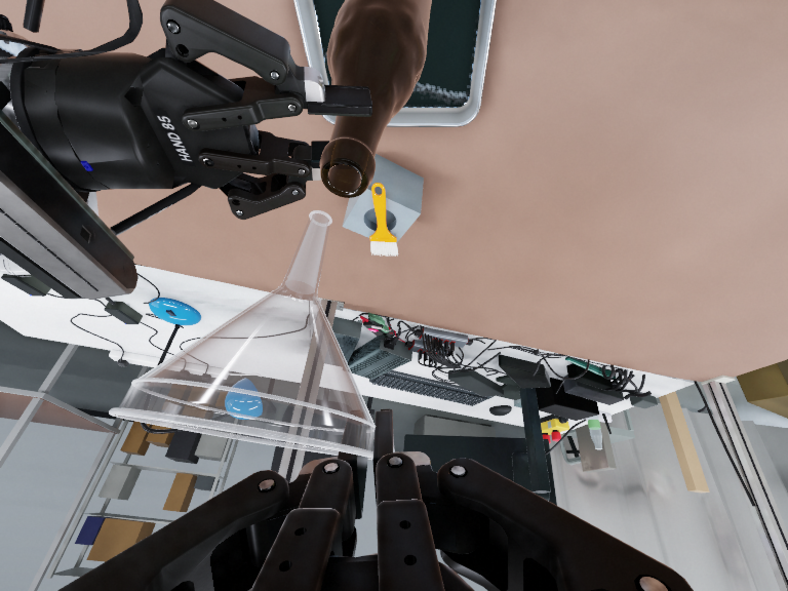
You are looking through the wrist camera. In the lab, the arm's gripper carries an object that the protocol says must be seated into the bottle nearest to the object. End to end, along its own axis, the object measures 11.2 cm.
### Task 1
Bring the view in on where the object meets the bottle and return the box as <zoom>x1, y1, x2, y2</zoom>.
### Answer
<zoom>230, 100, 400, 270</zoom>
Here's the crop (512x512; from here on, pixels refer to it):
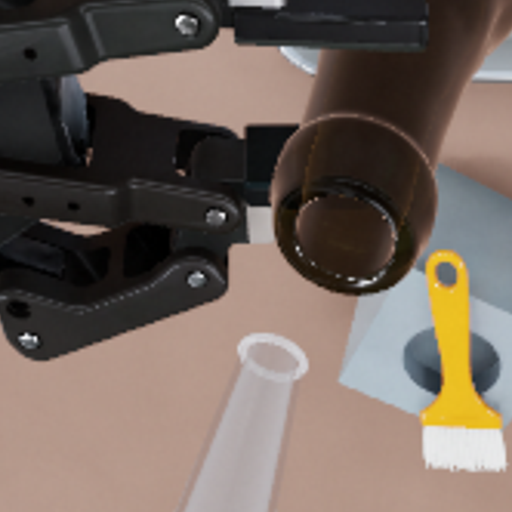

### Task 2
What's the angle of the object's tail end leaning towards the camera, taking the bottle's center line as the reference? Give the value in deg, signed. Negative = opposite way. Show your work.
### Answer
If it were straight, the object would be seen about 47° from end-on
It's seen about 55° from end-on
Its tail end leans 55 - 47 = 8° farther from the camera, so its leading end points closer to the camera
=> -8

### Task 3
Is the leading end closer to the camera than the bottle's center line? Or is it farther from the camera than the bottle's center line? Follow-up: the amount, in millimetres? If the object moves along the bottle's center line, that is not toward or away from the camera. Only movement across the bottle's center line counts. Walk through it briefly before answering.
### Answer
Leading end at [274, 354], bottle at [344, 240]
Gap along the axis ≈ 34.4 mm
Pushed straight in, it lands at [311, 228]
Its miss has a component of 1.1 px closer to the camera
Scale that way ≈ 4.01 px/mm
Offset = 1.1 / 4.01 = 0.3 mm
=> 0.3 mm closer

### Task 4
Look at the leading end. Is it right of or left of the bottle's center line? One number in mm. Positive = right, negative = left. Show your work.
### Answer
Leading end at [274, 354], bottle at [344, 240]
Gap along the axis ≈ 34.4 mm
Pushed straight in, it lands at [311, 228]
Its miss has a component of 35.5 px left
Scale that way ≈ 5.27 px/mm
Offset = 35.5 / 5.27 = 6.7 mm
=> -6.7
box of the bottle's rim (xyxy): [293, 197, 395, 281]
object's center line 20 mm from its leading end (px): [246, 447]
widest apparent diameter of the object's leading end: 72 px
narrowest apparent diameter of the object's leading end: 41 px
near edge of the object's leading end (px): [279, 333]
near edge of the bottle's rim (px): [356, 200]
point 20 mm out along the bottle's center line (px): [325, 311]
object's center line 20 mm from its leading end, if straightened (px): [248, 439]
